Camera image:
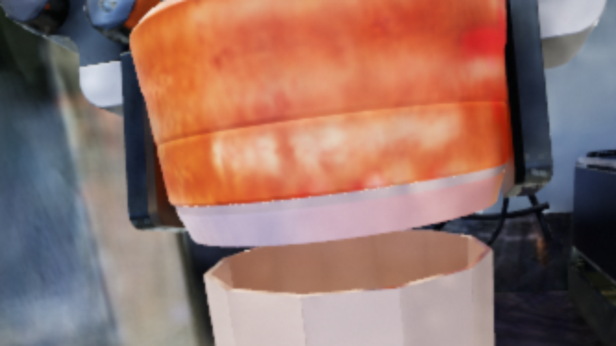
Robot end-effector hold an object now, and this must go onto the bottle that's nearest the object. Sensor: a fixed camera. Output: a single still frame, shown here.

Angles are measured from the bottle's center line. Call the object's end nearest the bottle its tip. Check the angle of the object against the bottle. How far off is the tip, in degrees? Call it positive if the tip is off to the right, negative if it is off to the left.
+2.3°
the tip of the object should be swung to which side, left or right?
left
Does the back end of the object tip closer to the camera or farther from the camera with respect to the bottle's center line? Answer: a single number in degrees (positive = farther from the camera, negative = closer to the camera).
0.3
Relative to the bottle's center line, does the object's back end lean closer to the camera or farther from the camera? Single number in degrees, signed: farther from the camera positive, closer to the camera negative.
0.3
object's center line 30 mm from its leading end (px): (326, 70)
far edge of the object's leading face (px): (344, 199)
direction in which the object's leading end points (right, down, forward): [0.12, 0.96, 0.24]
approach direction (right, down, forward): [0.08, 0.97, 0.24]
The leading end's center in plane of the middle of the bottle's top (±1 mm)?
no
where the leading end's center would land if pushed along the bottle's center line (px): (349, 256)
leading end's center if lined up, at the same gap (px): (344, 211)
